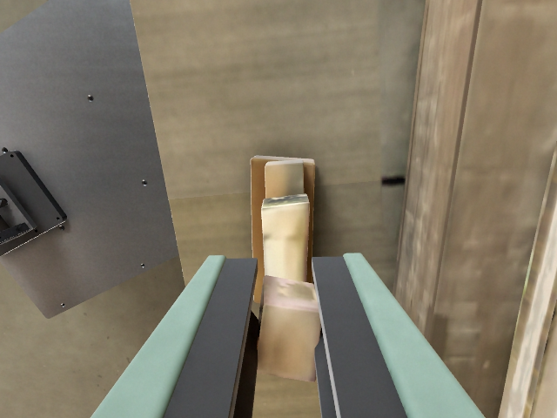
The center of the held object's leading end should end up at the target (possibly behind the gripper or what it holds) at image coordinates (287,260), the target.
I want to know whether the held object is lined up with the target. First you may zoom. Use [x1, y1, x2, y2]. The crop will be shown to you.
[170, 98, 490, 418]
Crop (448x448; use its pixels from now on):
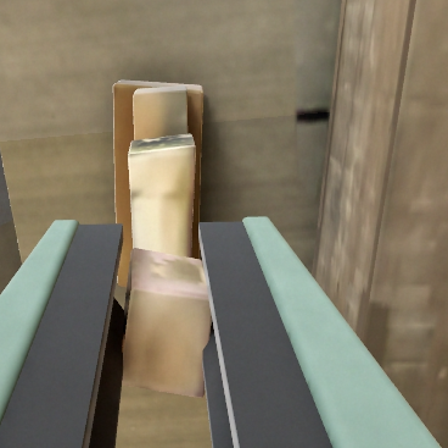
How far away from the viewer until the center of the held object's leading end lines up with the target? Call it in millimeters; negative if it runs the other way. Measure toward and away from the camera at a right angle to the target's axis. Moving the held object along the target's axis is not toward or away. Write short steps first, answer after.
Leading end at (165, 300), target at (164, 227)
Gap along the axis ≈ 42.6 mm
Pushed straight on, it lands at (164, 209)
Its miss has a component of 18.1 px toward the viewer
Scale that way ≈ 3.28 px/mm
Offset = 18.1 / 3.28 = 5.5 mm
Final answer: 5.5
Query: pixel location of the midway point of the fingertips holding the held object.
(161, 284)
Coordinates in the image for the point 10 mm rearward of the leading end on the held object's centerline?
(165, 335)
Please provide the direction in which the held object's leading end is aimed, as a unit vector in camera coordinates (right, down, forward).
[0.02, -0.28, 0.96]
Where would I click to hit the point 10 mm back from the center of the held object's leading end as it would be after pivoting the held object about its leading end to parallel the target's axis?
(165, 335)
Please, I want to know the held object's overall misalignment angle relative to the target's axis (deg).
0
